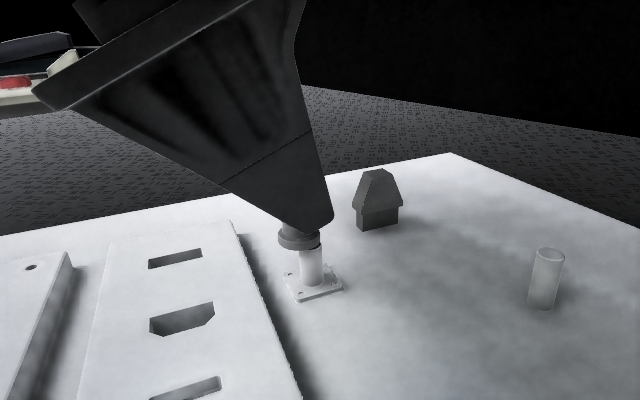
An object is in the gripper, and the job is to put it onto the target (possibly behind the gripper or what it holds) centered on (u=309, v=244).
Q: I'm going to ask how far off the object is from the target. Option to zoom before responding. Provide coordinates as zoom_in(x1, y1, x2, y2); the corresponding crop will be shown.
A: zoom_in(240, 170, 340, 270)
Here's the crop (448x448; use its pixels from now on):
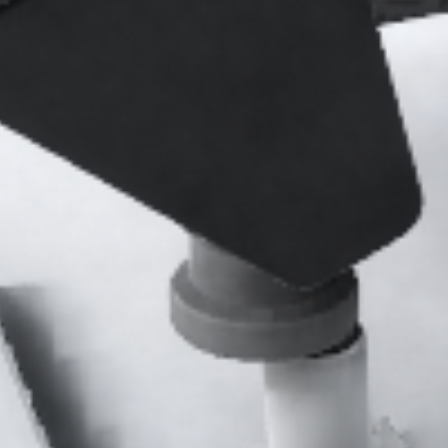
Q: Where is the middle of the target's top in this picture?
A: [312, 332]
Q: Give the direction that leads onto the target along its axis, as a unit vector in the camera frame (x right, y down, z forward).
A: [0.05, 0.91, 0.41]
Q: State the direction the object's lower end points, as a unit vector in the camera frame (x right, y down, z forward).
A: [-0.01, 0.92, 0.39]
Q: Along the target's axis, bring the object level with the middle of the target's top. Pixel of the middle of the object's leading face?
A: [266, 340]
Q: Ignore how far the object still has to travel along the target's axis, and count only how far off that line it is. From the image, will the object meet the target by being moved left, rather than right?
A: No
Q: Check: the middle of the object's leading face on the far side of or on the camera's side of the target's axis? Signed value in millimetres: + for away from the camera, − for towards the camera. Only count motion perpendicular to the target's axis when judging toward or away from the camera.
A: -0.7
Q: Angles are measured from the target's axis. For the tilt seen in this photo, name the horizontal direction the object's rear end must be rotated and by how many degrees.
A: Left, 3°
